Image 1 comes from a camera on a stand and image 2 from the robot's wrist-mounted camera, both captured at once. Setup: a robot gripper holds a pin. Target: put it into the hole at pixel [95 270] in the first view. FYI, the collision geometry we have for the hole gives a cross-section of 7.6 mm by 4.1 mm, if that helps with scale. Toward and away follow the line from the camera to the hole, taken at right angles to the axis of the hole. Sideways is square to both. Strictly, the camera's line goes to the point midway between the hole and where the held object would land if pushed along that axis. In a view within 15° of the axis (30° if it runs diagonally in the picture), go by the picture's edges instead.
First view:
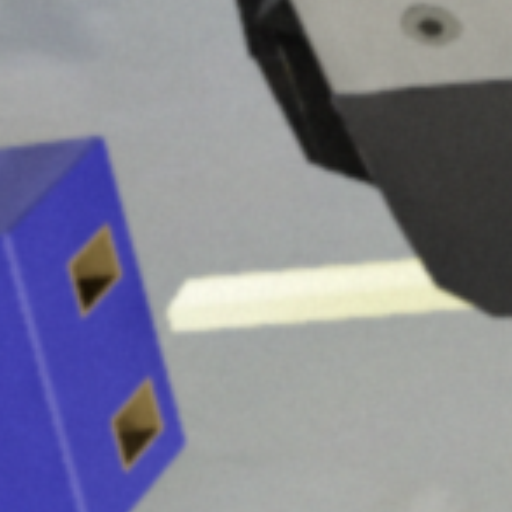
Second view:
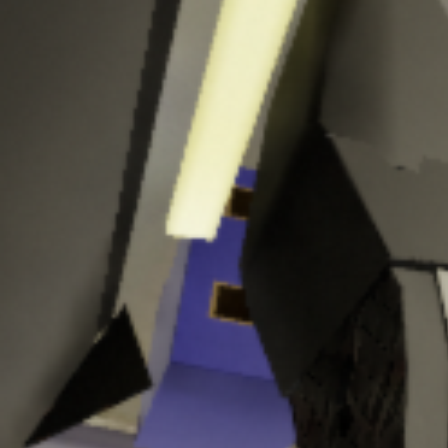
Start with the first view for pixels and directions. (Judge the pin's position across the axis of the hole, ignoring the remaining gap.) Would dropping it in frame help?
No
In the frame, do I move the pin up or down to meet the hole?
up
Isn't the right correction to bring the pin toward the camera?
Yes
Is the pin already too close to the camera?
No
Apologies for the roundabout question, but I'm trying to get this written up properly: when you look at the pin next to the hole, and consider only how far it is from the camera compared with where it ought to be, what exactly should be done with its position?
Move it closer to the camera
